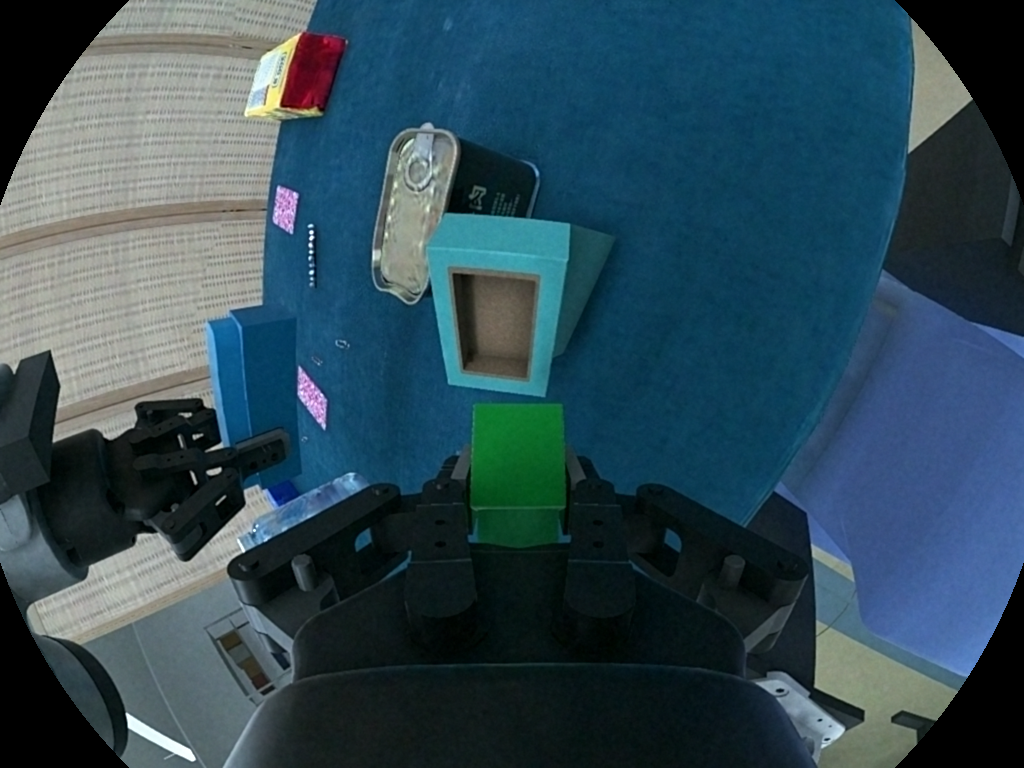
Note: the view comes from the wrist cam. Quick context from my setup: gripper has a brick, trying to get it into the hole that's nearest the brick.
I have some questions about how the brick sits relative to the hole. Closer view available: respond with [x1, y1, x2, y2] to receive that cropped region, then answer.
[260, 210, 670, 620]
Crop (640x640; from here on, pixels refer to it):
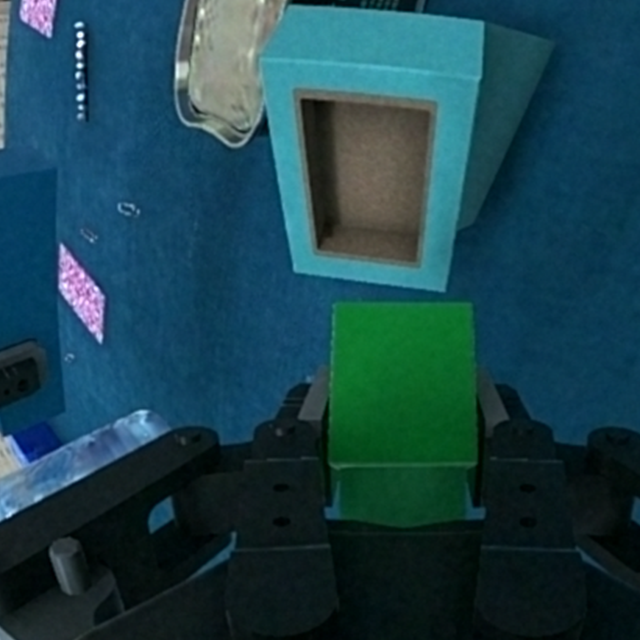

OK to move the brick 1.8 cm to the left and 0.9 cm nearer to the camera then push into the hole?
Not yet. Tilt the brick's tail end 9° to the left and 12° nearer to the camera, pivoting on its leading end. Then make that move, and guide it straight in.
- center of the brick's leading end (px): [402, 340]
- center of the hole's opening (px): [365, 190]
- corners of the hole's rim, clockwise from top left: [299, 97], [430, 110], [416, 262], [317, 250]
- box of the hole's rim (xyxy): [299, 97, 430, 262]
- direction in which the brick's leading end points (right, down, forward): [0.01, -0.92, 0.38]
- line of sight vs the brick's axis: 74°
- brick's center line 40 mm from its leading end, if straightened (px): [380, 483]
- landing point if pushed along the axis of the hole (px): [420, 221]
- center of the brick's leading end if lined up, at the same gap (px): [337, 309]
